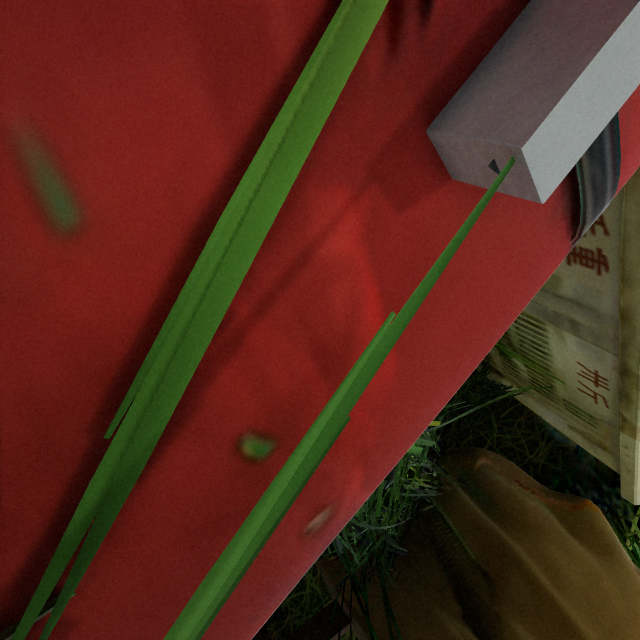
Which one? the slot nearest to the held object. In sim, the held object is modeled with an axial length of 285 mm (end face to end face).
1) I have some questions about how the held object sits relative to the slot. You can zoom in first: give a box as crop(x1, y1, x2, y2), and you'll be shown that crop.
crop(370, 110, 550, 290)
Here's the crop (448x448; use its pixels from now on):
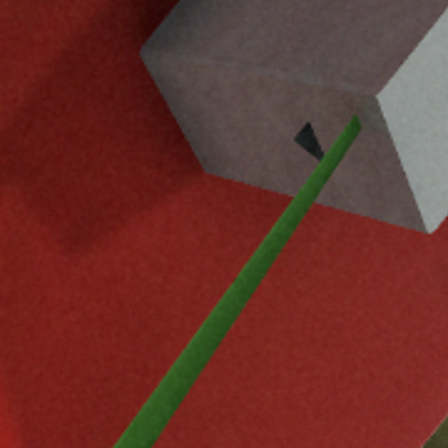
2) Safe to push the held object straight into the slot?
Not yet. Swing the held object's rear end 3° left and 3° to the far side, pivoting on its leading end. Shift the held object 2.2 mm left and 9.1 mm to the far side. Then guide it straight in.
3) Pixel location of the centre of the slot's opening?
[306, 142]
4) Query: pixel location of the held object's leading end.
[356, 120]
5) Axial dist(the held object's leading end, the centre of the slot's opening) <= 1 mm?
yes
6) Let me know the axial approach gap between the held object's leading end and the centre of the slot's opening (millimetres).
0.5
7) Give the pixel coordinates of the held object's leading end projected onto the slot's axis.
[303, 146]
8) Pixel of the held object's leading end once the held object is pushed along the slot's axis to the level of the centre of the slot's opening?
[360, 116]
